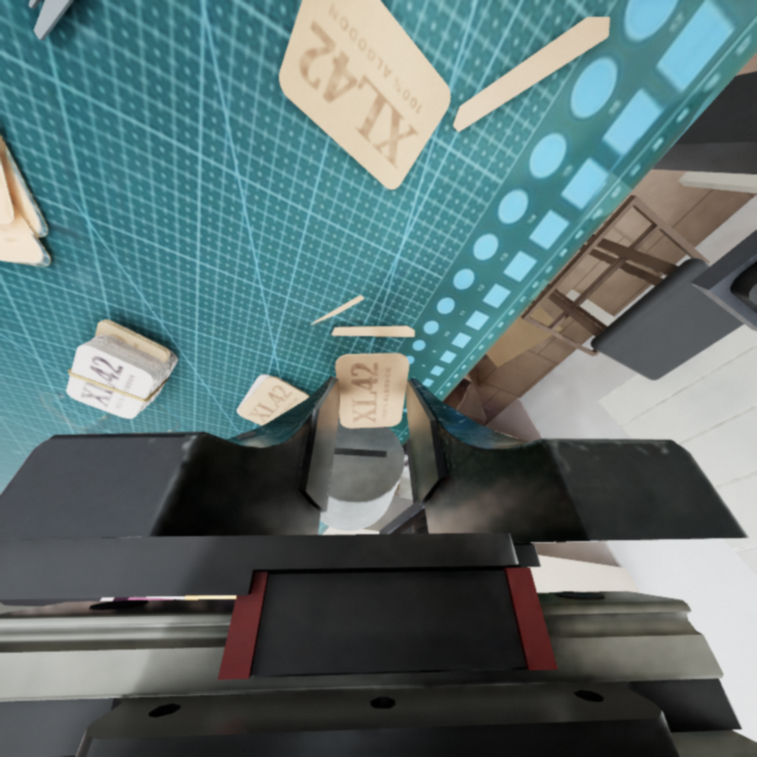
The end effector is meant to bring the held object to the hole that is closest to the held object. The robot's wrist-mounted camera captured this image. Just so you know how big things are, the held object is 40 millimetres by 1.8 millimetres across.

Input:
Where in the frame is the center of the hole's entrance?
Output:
[355, 452]
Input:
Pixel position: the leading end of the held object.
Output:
[370, 426]
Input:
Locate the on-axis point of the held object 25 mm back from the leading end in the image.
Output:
[371, 400]
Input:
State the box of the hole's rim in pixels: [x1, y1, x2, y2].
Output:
[323, 447, 387, 457]
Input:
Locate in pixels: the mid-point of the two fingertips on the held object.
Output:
[372, 376]
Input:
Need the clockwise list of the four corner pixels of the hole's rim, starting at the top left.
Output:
[324, 447], [386, 451], [387, 457], [323, 453]
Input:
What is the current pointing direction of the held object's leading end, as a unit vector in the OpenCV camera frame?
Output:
[-0.04, 0.76, 0.65]
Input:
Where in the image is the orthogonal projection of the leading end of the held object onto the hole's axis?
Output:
[358, 437]
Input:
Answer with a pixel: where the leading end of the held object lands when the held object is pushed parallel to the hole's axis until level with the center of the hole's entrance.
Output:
[367, 440]
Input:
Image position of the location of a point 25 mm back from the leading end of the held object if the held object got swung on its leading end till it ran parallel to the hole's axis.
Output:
[376, 400]
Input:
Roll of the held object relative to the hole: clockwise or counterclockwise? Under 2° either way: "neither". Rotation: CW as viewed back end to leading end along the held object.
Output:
counterclockwise
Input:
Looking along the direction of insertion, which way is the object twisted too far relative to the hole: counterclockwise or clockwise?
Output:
counterclockwise
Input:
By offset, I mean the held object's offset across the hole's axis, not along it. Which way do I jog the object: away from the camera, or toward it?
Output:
toward
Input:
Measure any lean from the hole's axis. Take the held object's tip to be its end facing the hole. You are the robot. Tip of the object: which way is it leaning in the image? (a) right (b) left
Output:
a
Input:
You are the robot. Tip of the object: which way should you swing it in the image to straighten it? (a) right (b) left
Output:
b
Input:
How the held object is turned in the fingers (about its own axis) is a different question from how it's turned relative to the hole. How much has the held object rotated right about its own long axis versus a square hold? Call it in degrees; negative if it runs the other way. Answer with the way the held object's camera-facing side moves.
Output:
4
